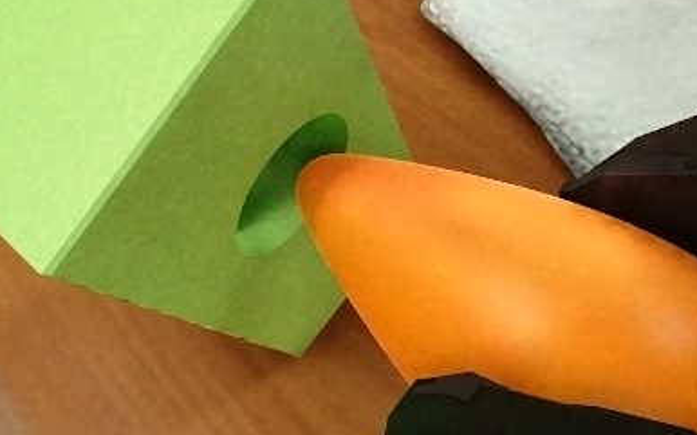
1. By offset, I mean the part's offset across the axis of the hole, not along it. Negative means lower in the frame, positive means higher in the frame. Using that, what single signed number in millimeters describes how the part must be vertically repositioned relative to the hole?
-2.7 mm
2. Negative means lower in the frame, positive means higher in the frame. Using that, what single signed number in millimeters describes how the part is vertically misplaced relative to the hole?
+2.7 mm
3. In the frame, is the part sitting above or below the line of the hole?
Above
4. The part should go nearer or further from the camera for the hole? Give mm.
Further, 7.0 mm.
